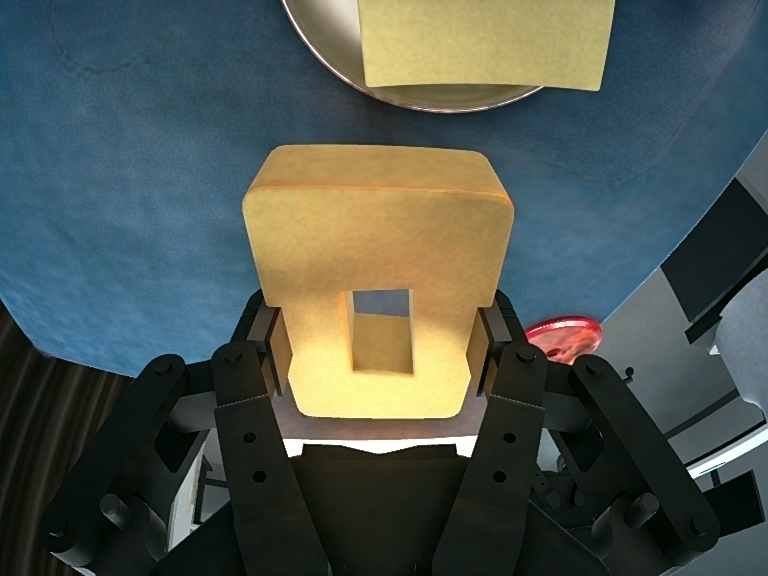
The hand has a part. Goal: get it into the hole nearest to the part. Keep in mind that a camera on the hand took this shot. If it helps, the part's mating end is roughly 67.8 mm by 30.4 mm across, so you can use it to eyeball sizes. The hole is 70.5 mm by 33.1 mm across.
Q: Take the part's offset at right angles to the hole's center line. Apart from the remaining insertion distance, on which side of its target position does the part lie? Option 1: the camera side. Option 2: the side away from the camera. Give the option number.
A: 1
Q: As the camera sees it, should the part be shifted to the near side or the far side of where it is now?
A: the far side
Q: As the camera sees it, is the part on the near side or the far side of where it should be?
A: the near side
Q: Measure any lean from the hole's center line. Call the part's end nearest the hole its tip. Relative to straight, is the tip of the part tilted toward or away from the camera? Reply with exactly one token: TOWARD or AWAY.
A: TOWARD
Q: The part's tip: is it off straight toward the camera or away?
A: Toward, by 8°.
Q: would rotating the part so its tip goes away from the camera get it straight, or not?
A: yes
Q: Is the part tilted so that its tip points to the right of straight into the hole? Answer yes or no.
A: no
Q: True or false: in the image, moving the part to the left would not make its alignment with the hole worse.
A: False
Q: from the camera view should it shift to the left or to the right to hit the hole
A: to the right
